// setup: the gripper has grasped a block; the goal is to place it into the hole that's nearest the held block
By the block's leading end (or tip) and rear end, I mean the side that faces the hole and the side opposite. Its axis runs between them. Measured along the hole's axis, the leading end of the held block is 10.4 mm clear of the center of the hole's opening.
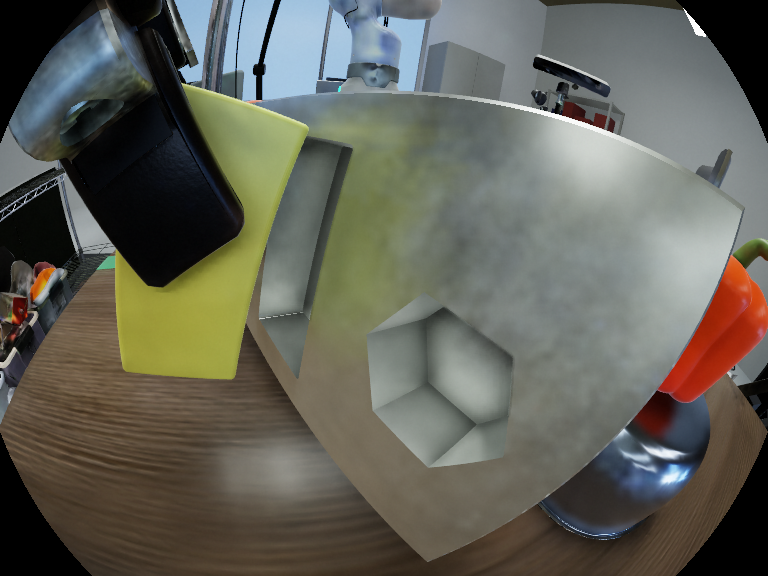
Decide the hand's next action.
Tilt the block's rear end 11° down in the image and 6° towards the camera, pivoting on its leading end. Shift the block 2.4 mm down in the image. Then slide it straight in.

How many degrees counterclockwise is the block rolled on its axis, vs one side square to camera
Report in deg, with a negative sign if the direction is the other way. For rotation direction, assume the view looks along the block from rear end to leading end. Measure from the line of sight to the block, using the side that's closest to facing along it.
-21
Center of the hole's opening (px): (288, 256)
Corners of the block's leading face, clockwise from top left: (280, 126), (312, 126), (236, 381), (224, 313)
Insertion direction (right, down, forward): [0.71, -0.09, 0.70]
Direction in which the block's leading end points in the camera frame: [0.75, 0.12, 0.64]
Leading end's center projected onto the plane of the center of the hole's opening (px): (288, 246)
